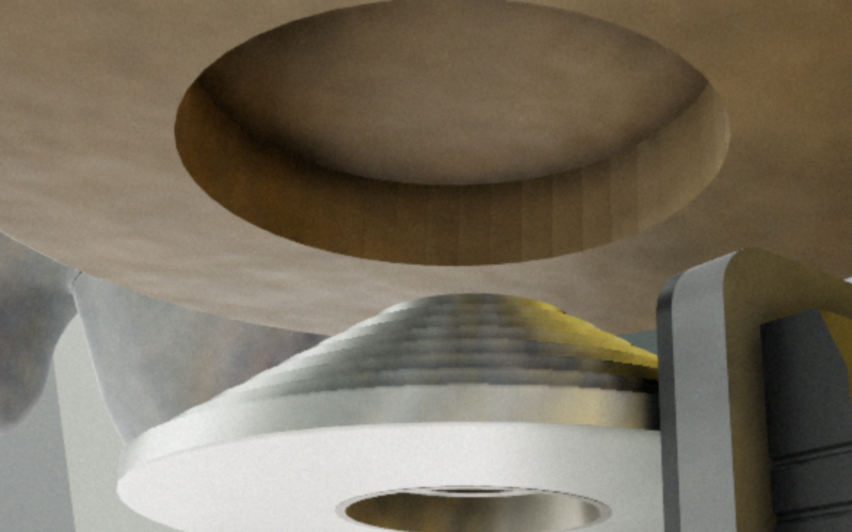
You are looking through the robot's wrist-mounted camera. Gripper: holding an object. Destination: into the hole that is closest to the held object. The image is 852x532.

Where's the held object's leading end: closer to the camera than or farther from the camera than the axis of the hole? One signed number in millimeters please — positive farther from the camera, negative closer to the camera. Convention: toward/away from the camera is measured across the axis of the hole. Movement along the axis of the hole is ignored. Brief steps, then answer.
Leading end at x=470, y=329, hole at x=445, y=160
Gap along the axis ≈ 19.5 mm
Pushed straight in, it lands at x=473, y=173
Its miss has a component of 13.0 px farther from the camera
Scale that way ≈ 4.02 px/mm
Offset = 13.0 / 4.02 = 3.2 mm
Answer: +3.2
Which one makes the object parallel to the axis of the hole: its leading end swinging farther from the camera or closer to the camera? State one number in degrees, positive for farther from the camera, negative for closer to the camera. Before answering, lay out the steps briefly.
Leading end at x=470, y=329
20 mm back along its center line: x=471, y=505
If it were straight, that would be at x=467, y=504
The difference has a component of 0.5 px farther from the camera
At about 1.9 px/mm, that's 0.5 / 1.9 = 0.3 mm
Its back end leans asin(0.3 / 20) = 1° that way, so its leading end points closer to the camera
Answer: +1
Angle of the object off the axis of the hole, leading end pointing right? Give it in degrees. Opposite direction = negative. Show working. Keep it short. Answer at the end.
Leading end at x=470, y=329
20 mm back along its center line: x=471, y=505
If it were straight, that would be at x=467, y=504
The difference has a component of 4.4 px right
At about 9.39 px/mm, that's 4.4 / 9.39 = 0.5 mm
Its back end leans asin(0.5 / 20) = 1° that way, so its leading end points left
Answer: -1
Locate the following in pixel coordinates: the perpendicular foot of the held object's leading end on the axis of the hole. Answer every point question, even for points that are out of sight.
x=441, y=318
